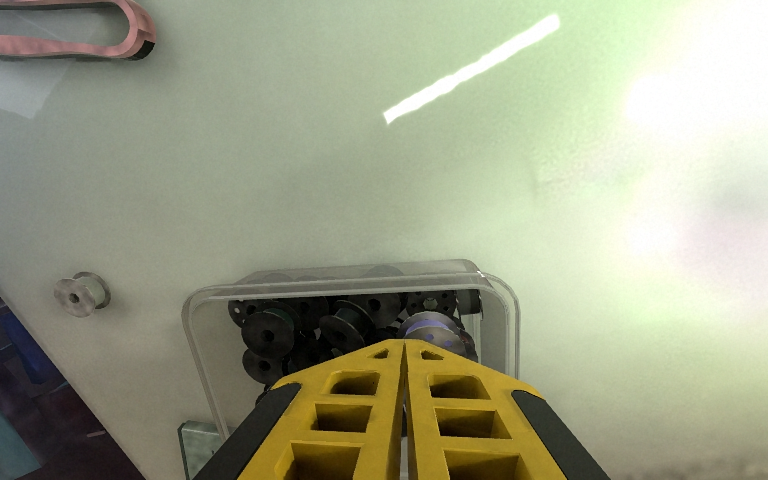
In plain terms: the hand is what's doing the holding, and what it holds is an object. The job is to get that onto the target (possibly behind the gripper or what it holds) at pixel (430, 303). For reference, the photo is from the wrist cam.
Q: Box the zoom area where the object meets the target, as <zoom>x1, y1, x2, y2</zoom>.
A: <zoom>330, 230, 510, 410</zoom>
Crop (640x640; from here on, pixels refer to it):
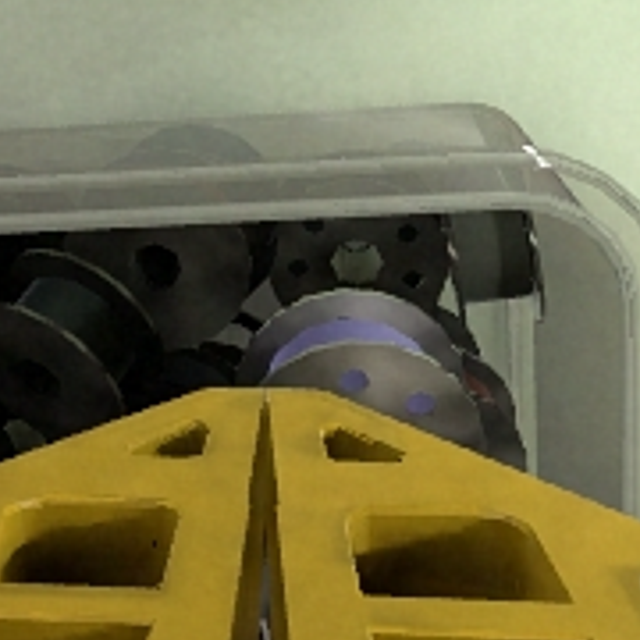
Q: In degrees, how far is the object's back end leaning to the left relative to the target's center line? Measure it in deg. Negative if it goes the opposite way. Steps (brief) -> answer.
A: Leading end at (349, 391)
10 mm back along its center line: (360, 462)
If it were straight, that would be at (352, 464)
The difference has a component of 8.7 px to the right
At about 12.22 px/mm, that's 8.7 / 12.22 = 0.7 mm
Its back end leans asin(0.7 / 10) = 4° that way, so its leading end points to the left
So: -4
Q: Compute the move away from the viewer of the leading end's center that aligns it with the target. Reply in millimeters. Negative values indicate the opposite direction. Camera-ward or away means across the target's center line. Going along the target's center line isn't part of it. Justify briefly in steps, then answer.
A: Leading end at (349, 391), target at (356, 262)
Gap along the axis ≈ 28.7 mm
Pushed straight on, it lands at (344, 242)
Its miss has a component of 20.6 px toward the viewer
Scale that way ≈ 7.81 px/mm
Offset = 20.6 / 7.81 = 2.6 mm
So: 2.6
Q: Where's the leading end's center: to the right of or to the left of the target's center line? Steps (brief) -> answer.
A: Leading end at (349, 391), target at (356, 262)
Gap along the axis ≈ 28.7 mm
Pushed straight on, it lands at (344, 242)
Its miss has a component of 11.0 px to the left
Scale that way ≈ 8.78 px/mm
Offset = 11.0 / 8.78 = 1.3 mm
So: left
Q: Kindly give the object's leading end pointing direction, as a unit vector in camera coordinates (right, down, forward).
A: [0.04, -0.29, 0.96]
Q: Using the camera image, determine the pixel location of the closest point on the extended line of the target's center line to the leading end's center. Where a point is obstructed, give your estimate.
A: (364, 416)
